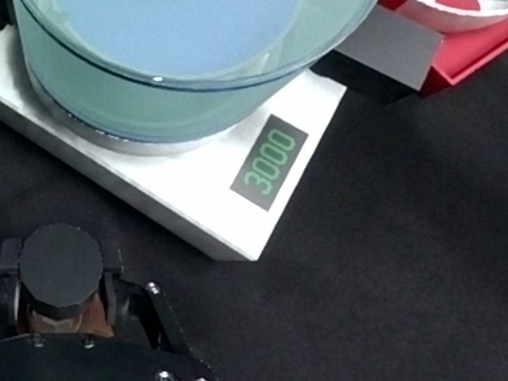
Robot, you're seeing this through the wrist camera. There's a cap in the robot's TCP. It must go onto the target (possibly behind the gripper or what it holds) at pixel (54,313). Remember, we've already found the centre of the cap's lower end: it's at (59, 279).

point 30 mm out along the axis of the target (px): (51, 322)
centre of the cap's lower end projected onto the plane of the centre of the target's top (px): (59, 278)
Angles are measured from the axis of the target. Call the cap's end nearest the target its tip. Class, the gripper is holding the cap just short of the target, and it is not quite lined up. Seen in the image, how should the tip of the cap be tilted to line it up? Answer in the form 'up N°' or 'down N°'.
up 20°
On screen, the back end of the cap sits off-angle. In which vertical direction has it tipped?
Up
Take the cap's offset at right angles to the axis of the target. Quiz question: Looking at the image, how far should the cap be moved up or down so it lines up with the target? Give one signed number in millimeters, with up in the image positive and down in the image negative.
-15.1 mm
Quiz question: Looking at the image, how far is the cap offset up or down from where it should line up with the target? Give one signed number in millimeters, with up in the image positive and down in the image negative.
+15.1 mm
